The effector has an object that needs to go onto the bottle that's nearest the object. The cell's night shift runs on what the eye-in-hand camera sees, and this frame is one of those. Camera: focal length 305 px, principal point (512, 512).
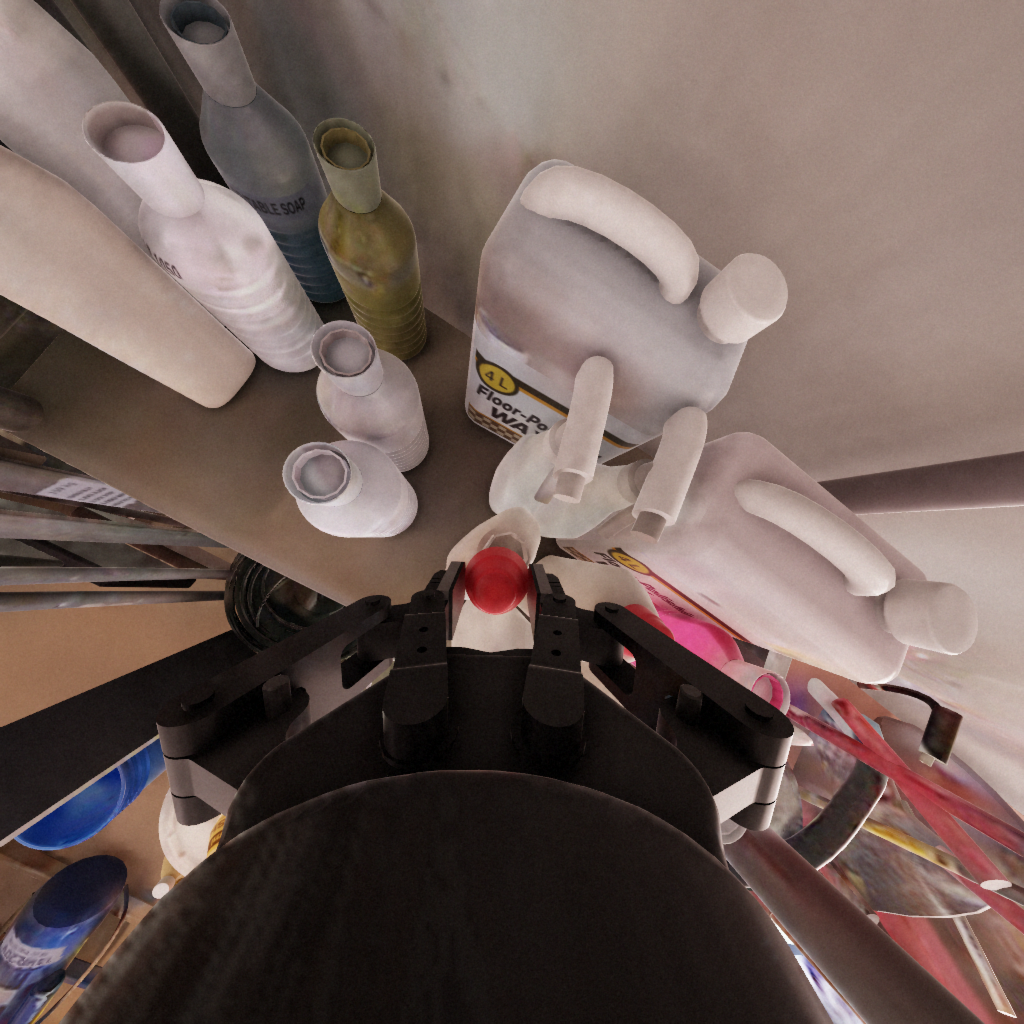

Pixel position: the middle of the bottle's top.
(507, 554)

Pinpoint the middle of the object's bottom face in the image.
(496, 579)

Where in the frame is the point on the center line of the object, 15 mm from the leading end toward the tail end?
(496, 585)

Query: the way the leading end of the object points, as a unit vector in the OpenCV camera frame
[-0.02, 0.02, 1.00]

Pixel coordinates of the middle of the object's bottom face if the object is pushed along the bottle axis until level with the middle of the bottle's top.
(492, 575)

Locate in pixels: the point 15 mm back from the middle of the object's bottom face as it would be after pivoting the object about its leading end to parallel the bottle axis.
(501, 583)

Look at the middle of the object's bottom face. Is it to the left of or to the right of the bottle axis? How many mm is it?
8.8 mm left

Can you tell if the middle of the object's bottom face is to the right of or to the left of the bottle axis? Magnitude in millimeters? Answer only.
8.8 mm left

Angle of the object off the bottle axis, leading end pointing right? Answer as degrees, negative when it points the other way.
10

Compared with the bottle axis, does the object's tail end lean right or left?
left

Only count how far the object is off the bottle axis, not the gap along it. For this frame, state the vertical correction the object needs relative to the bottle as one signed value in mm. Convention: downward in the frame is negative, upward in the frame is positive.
+11.9 mm

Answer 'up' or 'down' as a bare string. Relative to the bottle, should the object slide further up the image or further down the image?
up
